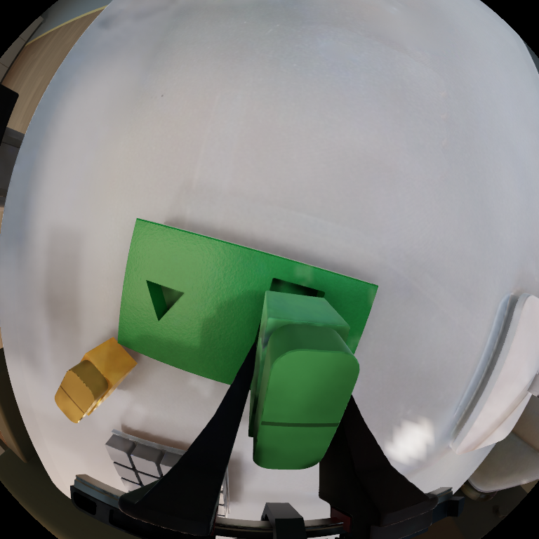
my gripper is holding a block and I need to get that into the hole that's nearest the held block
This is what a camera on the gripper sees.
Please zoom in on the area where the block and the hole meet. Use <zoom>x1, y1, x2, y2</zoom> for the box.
<zoom>140, 250, 380, 490</zoom>
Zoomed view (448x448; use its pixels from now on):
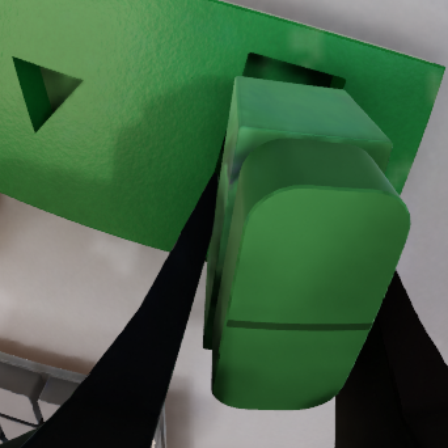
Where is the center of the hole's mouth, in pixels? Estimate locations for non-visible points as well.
[269, 158]
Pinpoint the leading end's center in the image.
[272, 184]
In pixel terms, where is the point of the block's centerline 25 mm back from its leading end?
[282, 232]
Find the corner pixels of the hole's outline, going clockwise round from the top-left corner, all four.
[248, 51], [346, 78], [287, 249], [197, 228]
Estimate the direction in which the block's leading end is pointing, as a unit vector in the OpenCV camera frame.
[-0.03, -0.16, 0.99]
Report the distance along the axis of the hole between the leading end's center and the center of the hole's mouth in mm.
14.5 mm
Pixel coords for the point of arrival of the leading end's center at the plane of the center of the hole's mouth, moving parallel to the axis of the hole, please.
[269, 165]
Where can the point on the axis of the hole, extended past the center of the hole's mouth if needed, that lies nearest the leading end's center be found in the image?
[272, 176]
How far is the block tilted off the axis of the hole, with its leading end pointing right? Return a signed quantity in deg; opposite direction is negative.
-1
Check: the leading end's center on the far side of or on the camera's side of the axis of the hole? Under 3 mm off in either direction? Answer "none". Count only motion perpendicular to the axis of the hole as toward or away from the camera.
none
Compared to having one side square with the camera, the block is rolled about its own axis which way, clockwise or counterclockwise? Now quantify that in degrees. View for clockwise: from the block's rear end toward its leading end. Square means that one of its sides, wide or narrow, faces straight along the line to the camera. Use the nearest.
20 deg clockwise
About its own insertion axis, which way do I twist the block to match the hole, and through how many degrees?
Clockwise, through 7 degrees.
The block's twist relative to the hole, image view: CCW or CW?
CCW
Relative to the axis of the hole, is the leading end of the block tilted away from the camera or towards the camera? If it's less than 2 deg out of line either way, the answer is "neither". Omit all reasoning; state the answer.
Towards
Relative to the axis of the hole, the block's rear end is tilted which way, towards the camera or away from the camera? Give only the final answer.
Away
